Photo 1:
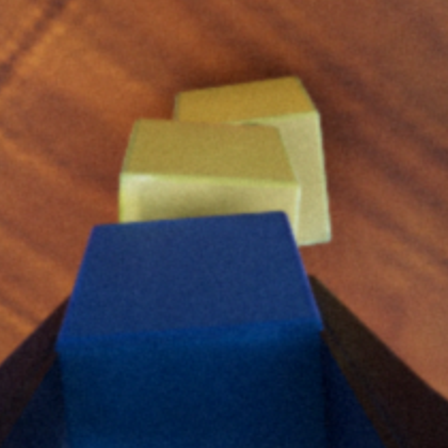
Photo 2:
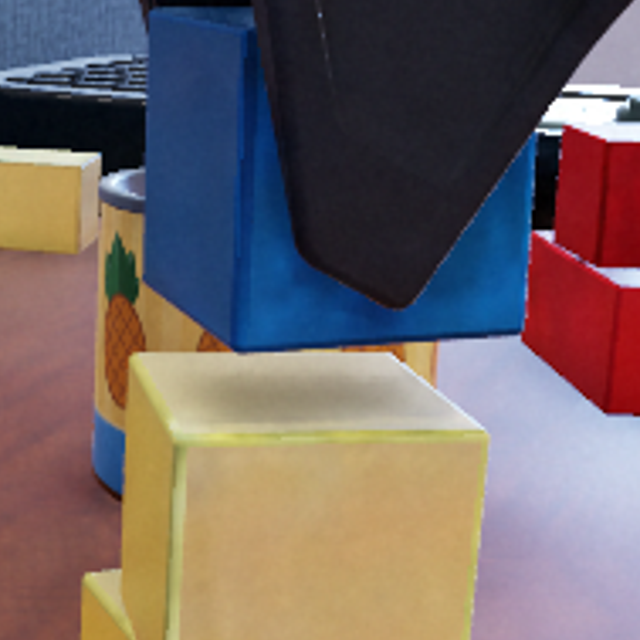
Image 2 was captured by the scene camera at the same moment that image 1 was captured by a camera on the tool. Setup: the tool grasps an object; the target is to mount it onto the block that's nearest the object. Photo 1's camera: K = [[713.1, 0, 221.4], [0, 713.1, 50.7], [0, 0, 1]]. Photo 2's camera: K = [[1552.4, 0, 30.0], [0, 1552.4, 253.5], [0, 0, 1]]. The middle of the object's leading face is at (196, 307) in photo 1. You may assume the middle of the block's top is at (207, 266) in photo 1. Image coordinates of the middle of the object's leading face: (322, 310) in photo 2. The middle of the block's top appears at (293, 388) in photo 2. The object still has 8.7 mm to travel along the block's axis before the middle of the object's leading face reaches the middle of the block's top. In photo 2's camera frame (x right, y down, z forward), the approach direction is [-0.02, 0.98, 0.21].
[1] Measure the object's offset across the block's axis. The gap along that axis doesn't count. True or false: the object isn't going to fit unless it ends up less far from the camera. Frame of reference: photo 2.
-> False
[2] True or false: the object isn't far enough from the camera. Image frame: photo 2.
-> True
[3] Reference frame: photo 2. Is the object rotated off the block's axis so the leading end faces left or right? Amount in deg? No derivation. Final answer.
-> right, 1 degree
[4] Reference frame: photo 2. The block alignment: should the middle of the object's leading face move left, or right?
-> left
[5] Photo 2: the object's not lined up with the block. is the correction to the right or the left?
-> to the left
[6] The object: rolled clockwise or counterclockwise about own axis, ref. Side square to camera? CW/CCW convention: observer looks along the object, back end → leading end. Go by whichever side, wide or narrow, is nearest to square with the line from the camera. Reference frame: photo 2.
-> counterclockwise
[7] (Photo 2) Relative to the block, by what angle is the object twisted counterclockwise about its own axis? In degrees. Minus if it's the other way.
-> 6
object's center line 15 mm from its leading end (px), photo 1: (197, 370)
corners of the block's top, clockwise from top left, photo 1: (118, 174), (302, 179), (289, 353), (115, 350)
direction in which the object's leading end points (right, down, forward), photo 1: [-0.04, -0.20, 0.98]
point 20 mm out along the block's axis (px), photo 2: (306, 196)
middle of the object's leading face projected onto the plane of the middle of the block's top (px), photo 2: (316, 393)
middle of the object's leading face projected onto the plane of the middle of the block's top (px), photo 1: (196, 276)
